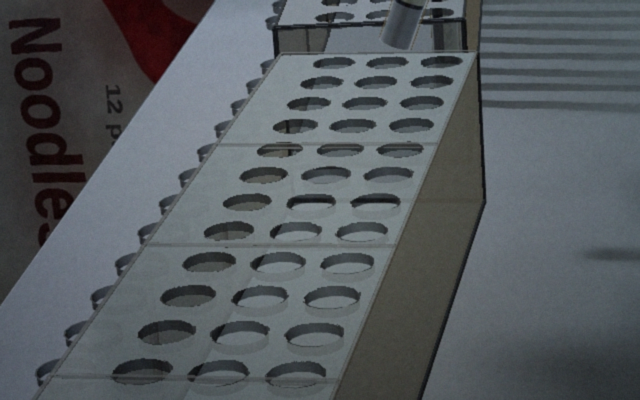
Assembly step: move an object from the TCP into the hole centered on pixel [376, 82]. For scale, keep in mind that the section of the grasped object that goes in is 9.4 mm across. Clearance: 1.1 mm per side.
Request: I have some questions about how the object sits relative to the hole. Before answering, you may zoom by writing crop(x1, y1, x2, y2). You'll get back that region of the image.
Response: crop(330, 0, 480, 150)
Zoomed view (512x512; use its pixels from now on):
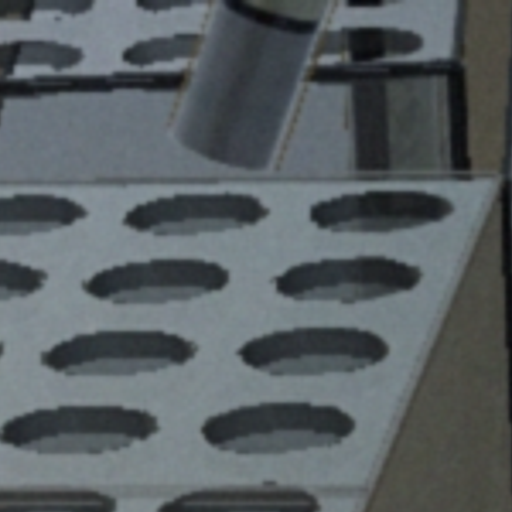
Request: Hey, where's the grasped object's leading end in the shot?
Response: (222, 149)
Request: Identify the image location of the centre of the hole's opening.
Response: (158, 282)
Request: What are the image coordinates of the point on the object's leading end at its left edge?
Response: (165, 131)
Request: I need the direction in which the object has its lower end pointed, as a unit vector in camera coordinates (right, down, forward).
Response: [-0.31, 0.89, 0.35]
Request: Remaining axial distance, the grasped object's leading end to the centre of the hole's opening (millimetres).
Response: 11 mm
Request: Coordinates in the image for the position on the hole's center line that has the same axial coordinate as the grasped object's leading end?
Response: (150, 150)
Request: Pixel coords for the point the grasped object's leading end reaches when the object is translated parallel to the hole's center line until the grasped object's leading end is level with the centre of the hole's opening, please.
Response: (230, 281)
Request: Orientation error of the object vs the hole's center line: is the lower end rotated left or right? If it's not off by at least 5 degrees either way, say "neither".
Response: left
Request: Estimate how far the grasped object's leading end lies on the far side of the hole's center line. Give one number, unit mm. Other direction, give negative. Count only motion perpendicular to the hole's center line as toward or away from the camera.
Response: -1
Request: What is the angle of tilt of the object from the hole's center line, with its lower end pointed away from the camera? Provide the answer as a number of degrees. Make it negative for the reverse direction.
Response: 2
